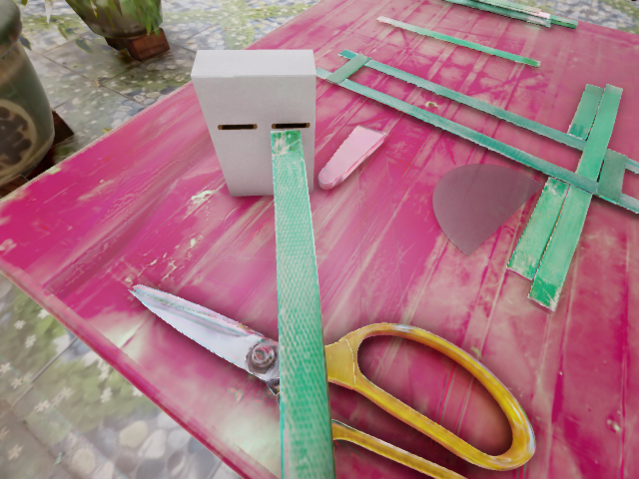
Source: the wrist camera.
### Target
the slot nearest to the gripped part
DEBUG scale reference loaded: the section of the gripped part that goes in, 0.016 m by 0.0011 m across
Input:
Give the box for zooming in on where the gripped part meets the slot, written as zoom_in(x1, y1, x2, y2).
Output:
zoom_in(200, 60, 350, 210)
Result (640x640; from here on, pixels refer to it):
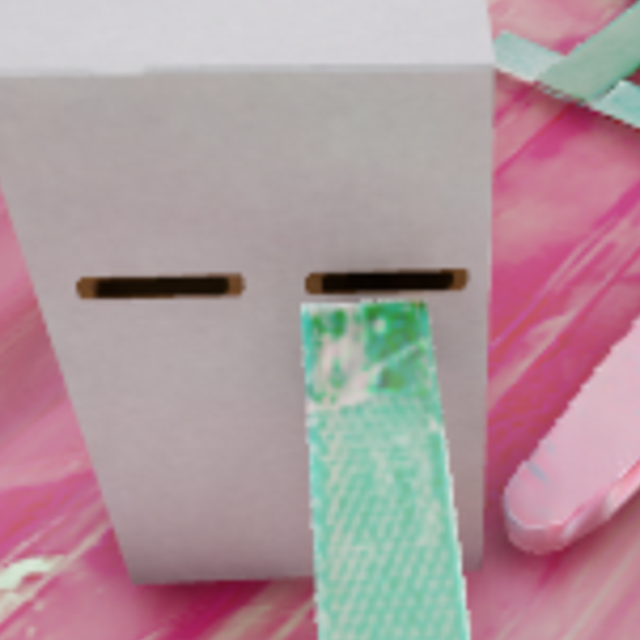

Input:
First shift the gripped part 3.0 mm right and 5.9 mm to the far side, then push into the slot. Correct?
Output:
Not yet. Swing the gripped part's tail end 3° to the near side, pivoting on its leading end. Then make that move, and guide it straight in.

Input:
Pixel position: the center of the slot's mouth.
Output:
(387, 281)

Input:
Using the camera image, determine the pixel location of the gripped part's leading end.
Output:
(364, 304)

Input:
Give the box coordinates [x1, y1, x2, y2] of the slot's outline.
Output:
[319, 271, 453, 292]

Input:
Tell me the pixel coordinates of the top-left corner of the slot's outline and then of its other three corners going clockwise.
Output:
(319, 274), (453, 271), (453, 289), (320, 292)

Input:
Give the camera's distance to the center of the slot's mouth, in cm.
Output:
17.7 cm

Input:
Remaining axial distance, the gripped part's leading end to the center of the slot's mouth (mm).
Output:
12.5 mm

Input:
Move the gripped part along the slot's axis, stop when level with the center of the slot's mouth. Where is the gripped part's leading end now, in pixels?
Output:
(362, 241)

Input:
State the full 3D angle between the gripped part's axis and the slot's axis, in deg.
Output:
3
